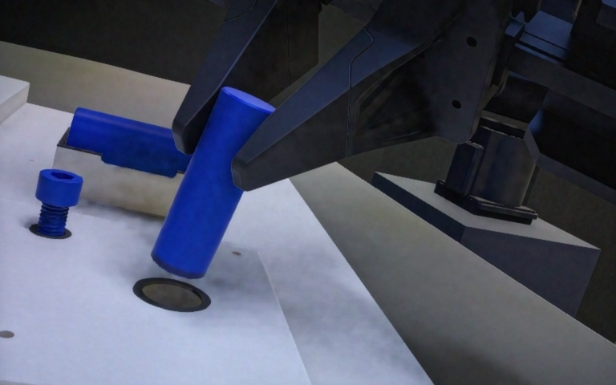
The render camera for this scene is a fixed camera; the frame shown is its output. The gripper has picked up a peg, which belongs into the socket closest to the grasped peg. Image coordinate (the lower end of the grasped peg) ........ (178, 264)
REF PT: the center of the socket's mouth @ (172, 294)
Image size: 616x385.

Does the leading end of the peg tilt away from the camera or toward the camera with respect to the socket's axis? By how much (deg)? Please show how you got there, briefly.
If it were straight, the peg would be seen about 69° from end-on
It's seen about 67° from end-on
Its back end leans 69 - 67 = 2° toward the camera, so its leading end points away from the camera
Final answer: Away, 2 degrees
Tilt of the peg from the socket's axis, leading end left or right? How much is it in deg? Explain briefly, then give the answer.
Leading end at (178, 264)
30 mm back along its center line: (221, 167)
If it were straight, that would be at (204, 160)
The difference has a component of 17.9 px right
At about 3.81 px/mm, that's 17.9 / 3.81 = 4.7 mm
Its back end leans asin(4.7 / 30) = 9° that way, so its leading end points left
Final answer: Left, 9 degrees
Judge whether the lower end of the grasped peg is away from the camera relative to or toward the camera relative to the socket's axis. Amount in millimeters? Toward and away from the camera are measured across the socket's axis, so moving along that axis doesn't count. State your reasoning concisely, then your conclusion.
Leading end at (178, 264), socket at (172, 294)
Gap along the axis ≈ 10.2 mm
Pushed straight in, it lands at (169, 298)
Its miss has a component of 4.6 px toward the camera
Scale that way ≈ 1.43 px/mm
Offset = 4.6 / 1.43 = 3.2 mm
Final answer: Toward, 3.2 mm
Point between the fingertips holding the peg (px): (212, 164)
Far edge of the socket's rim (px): (175, 282)
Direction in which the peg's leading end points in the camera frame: [-0.42, 0.88, 0.22]
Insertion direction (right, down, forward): [-0.27, 0.94, 0.21]
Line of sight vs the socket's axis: 67 degrees
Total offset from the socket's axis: 3.3 mm
